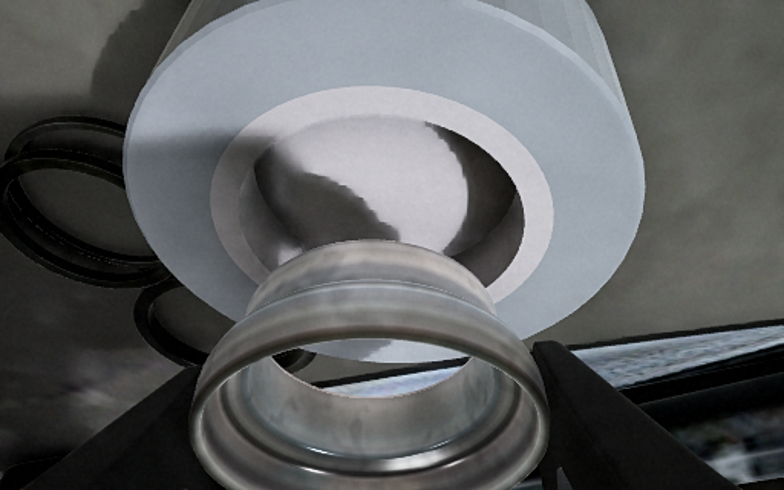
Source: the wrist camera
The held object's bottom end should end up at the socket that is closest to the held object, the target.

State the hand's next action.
Swing the held object's back end 4 degrees left and 6 degrees away from the camera, pivoting on its leading end. Shift the held object 5.3 mm towards the camera. Then guide it straight in.
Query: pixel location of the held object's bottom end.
(371, 330)
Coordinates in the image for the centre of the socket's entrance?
(380, 230)
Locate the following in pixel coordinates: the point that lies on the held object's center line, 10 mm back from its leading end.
(371, 392)
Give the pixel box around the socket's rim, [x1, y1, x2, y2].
[238, 114, 523, 314]
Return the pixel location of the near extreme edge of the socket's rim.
(391, 114)
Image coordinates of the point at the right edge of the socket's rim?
(521, 244)
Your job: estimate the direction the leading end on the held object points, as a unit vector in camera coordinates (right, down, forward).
[-0.02, -0.67, 0.74]
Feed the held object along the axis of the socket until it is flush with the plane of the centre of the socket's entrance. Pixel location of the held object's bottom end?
(378, 255)
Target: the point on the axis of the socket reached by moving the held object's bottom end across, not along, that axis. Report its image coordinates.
(373, 307)
